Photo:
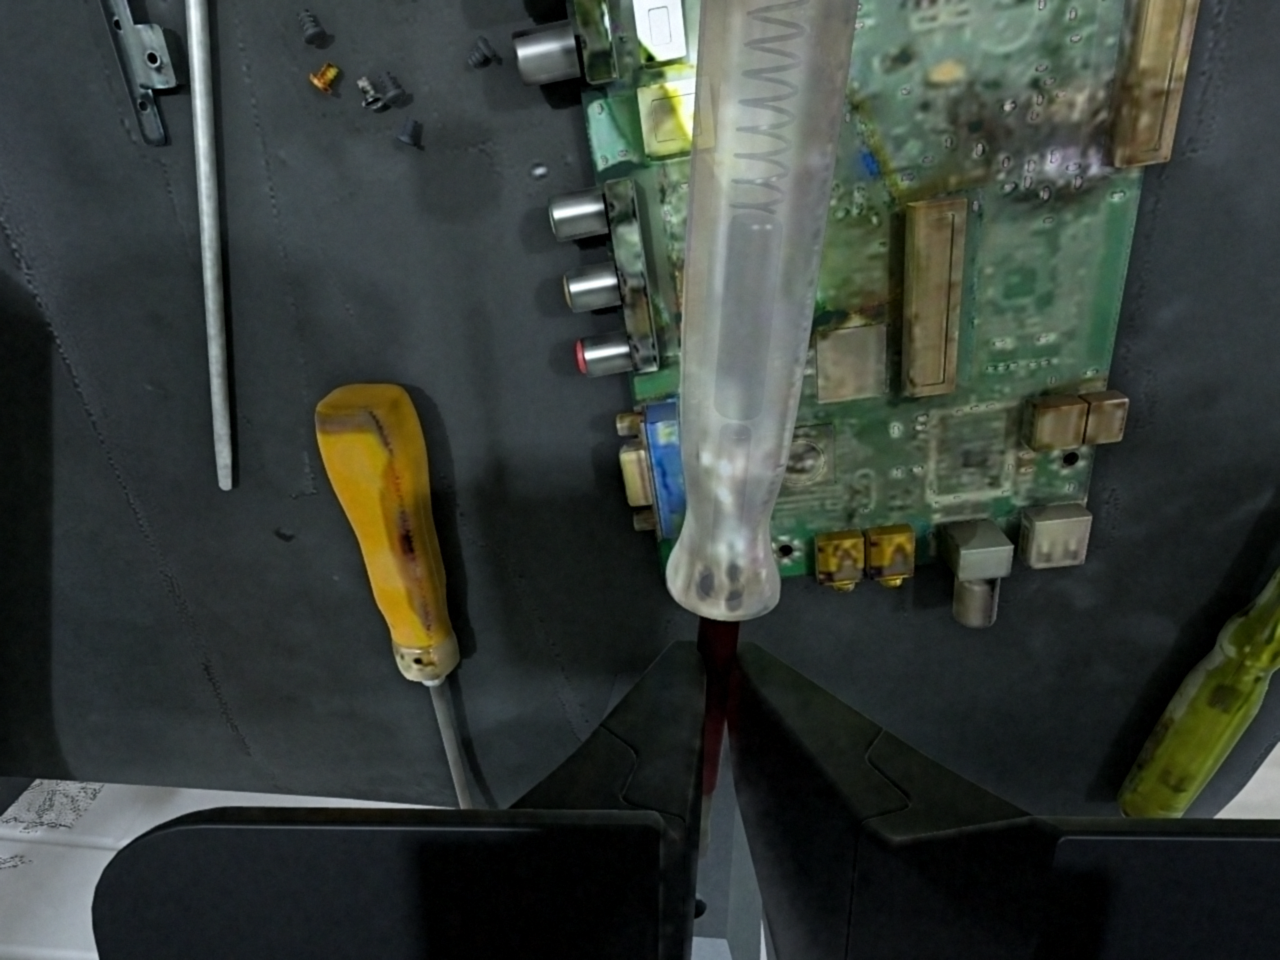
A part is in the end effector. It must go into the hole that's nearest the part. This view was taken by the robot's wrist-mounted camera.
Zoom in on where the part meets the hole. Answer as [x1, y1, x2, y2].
[610, 700, 870, 960]
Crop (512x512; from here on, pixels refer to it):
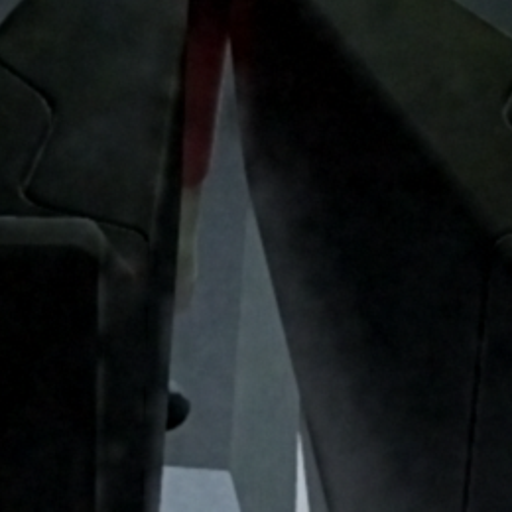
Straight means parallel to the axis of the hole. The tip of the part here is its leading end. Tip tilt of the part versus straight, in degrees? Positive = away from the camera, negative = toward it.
+8.0°
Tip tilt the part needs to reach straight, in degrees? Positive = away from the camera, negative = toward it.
-8.0°
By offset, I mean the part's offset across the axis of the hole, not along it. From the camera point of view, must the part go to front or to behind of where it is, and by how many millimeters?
To behind, 1 mm
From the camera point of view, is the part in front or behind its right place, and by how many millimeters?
In front, 1 mm
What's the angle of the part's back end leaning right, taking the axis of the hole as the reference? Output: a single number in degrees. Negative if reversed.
11.3
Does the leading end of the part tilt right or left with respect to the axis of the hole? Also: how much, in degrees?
11.3 degrees left
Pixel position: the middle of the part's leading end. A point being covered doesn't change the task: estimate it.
(170, 315)
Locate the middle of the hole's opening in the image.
(160, 404)
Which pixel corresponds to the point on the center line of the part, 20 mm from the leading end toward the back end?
(183, 189)
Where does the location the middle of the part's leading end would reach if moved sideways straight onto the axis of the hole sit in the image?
(135, 319)
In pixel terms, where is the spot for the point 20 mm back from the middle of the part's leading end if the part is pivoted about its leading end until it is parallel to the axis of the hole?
(131, 173)
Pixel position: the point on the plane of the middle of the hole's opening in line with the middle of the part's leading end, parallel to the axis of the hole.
(194, 400)
